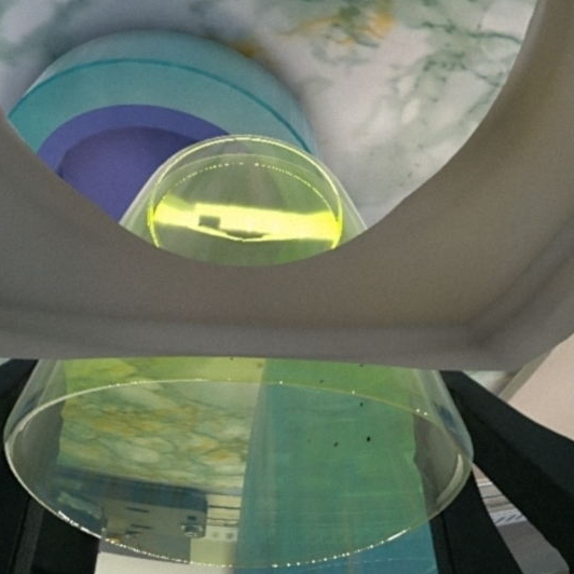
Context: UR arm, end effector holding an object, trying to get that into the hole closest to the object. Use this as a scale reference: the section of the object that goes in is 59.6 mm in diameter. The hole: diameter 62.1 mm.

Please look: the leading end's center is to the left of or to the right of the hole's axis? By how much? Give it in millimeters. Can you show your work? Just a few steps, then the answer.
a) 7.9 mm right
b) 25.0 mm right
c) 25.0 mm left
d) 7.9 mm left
Leading end at [245, 223], hole at [152, 221]
Gap along the axis ≈ 4.4 mm
Pushed straight in, it lands at [245, 213]
Its miss has a component of 91.0 px right
Scale that way ≈ 3.64 px/mm
Offset = 91.0 / 3.64 = 25.0 mm
Answer: b

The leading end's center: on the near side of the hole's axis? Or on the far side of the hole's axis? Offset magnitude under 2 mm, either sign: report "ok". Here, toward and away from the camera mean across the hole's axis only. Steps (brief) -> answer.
Leading end at [245, 223], hole at [152, 221]
Gap along the axis ≈ 4.4 mm
Pushed straight in, it lands at [245, 213]
Its miss has a component of 25.3 px to the near side
Scale that way ≈ 2.72 px/mm
Offset = 25.3 / 2.72 = 9.3 mm
Answer: Near side

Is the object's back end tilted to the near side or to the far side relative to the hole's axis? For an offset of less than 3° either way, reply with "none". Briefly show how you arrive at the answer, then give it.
If it were straight, the object would be seen about 41° from end-on
It's seen about 36° from end-on
Its back end leans 41 - 36 = 5° to the near side, so its leading end points to the far side
Answer: Near side
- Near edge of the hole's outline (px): [163, 129]
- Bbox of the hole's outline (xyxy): [47, 126, 263, 295]
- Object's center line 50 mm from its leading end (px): [238, 372]
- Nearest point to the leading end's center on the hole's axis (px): [149, 232]
